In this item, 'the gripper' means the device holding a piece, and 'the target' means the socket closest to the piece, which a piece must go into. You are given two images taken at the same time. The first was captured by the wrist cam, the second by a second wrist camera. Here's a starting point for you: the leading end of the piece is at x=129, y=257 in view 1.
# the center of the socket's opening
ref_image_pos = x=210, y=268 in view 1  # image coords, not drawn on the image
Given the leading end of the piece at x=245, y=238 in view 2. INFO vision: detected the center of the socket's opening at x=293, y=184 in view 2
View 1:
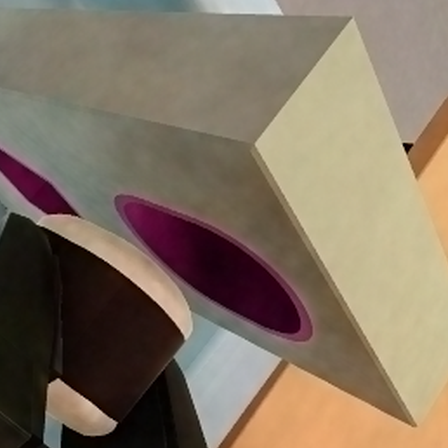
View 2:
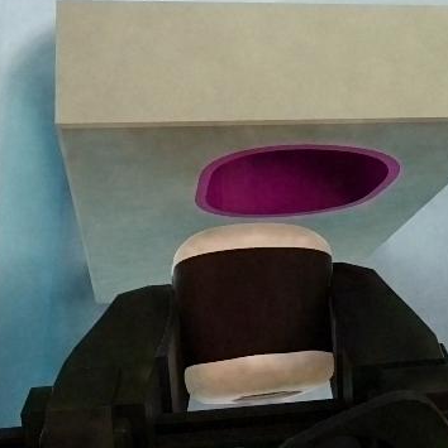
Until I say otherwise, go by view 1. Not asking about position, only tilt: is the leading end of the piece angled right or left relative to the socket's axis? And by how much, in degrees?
Left, 1°

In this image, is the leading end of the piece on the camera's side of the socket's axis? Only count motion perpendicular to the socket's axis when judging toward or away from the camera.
No

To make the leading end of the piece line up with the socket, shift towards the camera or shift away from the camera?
Towards

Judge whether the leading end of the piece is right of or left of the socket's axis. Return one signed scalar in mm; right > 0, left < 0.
-14.5

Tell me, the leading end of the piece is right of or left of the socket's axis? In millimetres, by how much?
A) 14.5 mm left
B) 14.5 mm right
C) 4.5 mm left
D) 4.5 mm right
A
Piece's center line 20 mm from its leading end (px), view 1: x=68, y=335
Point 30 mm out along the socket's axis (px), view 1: x=120, y=389
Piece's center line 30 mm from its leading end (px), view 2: x=257, y=379
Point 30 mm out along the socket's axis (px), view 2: x=306, y=327
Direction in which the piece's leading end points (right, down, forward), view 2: [-0.11, -0.93, 0.34]
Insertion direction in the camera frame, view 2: [-0.10, -0.93, 0.34]
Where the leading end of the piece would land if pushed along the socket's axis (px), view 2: x=242, y=201
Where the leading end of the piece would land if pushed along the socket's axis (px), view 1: x=153, y=226

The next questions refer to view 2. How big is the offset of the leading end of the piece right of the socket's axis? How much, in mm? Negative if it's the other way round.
-11.2
